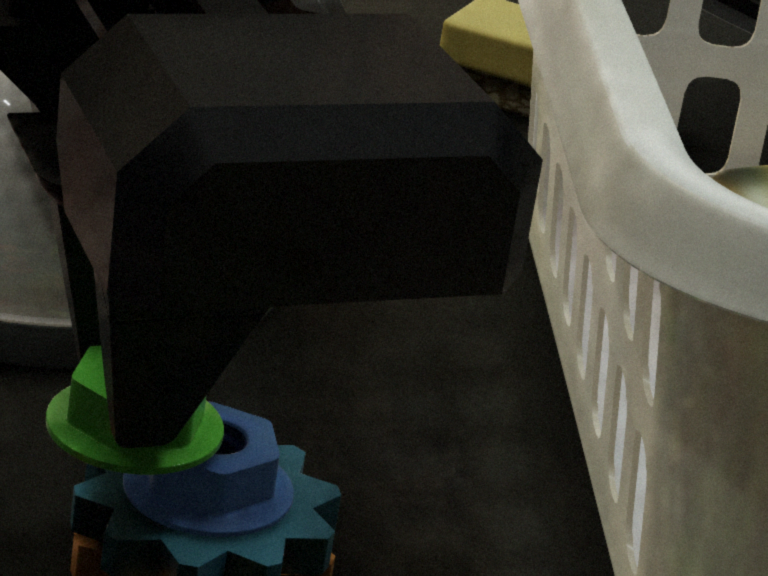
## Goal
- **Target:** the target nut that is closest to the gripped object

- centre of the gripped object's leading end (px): [134, 428]
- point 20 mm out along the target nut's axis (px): [227, 347]
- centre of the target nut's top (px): [215, 436]
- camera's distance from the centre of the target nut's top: 41.0 cm
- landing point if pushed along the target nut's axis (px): [133, 440]
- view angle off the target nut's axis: 58.8°
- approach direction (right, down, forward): [-0.15, 0.88, 0.45]
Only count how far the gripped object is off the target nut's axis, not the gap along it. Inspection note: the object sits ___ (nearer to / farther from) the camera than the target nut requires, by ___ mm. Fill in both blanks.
Nearer to, 5.2 mm
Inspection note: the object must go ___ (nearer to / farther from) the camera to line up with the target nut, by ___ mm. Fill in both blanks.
Farther from, 5.2 mm
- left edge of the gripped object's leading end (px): [46, 417]
